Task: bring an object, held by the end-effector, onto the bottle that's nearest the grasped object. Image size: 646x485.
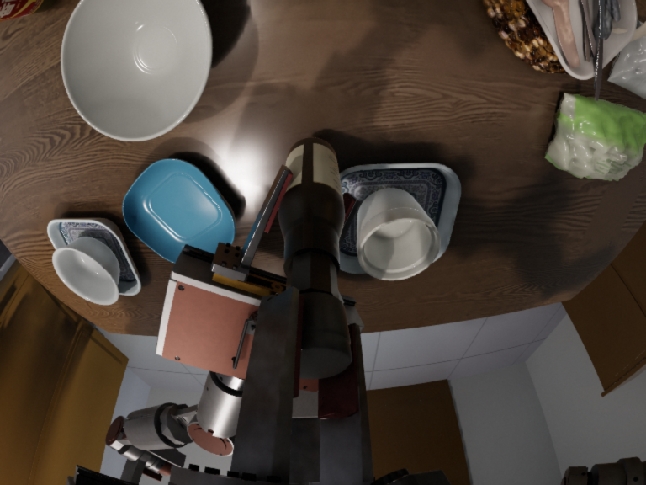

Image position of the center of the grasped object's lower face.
(311,314)
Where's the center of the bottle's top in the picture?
(312,305)
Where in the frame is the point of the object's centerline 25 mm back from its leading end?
(315,361)
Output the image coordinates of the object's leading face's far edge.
(312,332)
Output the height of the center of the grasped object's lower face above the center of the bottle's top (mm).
5.3 mm
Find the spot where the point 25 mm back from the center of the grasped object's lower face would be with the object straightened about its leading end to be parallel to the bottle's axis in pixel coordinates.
(312,362)
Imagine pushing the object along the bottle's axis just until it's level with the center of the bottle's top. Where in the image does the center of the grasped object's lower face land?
(311,304)
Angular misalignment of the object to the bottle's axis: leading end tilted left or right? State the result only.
Left
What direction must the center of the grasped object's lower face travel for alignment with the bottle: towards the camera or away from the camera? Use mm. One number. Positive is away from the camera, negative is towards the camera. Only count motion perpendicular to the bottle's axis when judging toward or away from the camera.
+0.3
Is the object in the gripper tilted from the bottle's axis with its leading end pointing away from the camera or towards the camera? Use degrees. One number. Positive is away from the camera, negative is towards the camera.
+1
